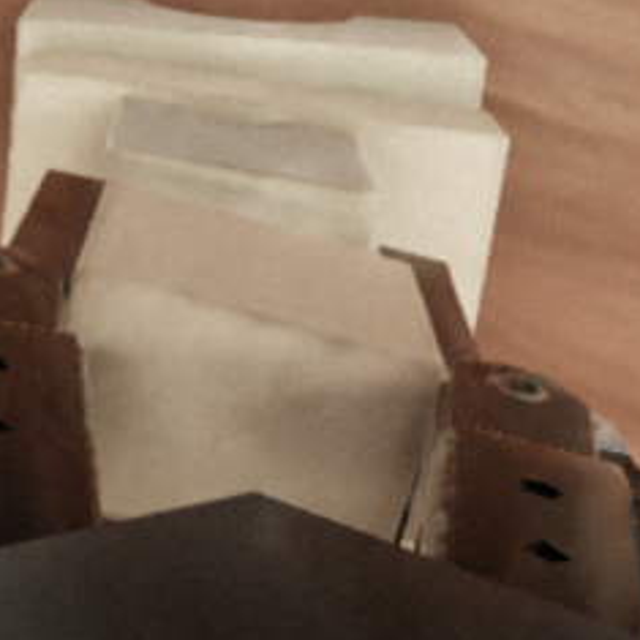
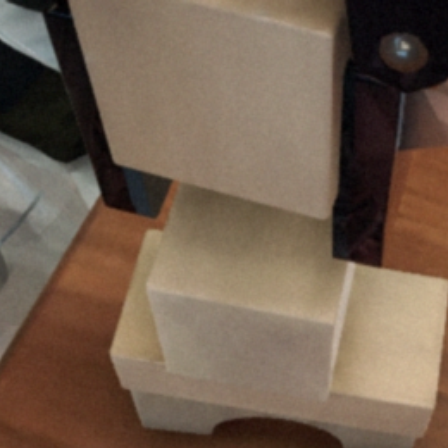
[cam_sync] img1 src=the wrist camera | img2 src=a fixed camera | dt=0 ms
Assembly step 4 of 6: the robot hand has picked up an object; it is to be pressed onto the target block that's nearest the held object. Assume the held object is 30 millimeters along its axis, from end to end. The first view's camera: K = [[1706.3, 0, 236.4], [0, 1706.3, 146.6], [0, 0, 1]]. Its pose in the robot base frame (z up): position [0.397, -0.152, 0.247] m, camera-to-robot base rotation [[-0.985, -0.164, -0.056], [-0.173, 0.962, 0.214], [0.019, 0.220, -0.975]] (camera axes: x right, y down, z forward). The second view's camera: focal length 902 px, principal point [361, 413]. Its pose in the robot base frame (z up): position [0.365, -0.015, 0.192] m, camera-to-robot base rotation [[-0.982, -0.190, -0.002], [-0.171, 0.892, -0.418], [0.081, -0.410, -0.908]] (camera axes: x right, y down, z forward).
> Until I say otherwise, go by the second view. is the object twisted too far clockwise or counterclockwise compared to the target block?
clockwise
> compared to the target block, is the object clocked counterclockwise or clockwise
clockwise
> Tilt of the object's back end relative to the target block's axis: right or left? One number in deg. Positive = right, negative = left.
-1
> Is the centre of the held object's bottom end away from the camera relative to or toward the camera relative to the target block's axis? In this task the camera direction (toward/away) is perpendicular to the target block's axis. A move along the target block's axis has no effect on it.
Away
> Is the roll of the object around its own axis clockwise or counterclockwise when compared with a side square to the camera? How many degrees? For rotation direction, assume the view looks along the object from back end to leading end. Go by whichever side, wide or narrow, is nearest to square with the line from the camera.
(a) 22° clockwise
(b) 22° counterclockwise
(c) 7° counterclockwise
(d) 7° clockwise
a
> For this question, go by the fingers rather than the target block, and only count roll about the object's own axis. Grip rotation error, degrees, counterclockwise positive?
-3°
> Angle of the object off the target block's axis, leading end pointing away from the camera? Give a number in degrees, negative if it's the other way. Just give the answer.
-1
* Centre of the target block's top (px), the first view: [220, 301]
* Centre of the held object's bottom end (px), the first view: [218, 363]
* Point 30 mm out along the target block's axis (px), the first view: [223, 405]
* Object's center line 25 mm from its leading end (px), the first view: [213, 467]
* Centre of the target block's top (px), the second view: [260, 227]
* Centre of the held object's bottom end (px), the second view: [254, 113]
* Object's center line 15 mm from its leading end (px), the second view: [248, 22]
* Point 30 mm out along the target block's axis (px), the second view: [255, 86]
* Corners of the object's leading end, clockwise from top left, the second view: [190, 16], [386, 66], [327, 223], [111, 165]
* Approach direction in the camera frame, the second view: [-0.08, 0.41, 0.91]
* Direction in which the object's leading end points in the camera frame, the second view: [-0.06, 0.43, 0.90]
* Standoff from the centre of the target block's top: 23.4 mm
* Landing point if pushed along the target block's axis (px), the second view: [258, 219]
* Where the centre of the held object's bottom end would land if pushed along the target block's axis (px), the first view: [216, 287]
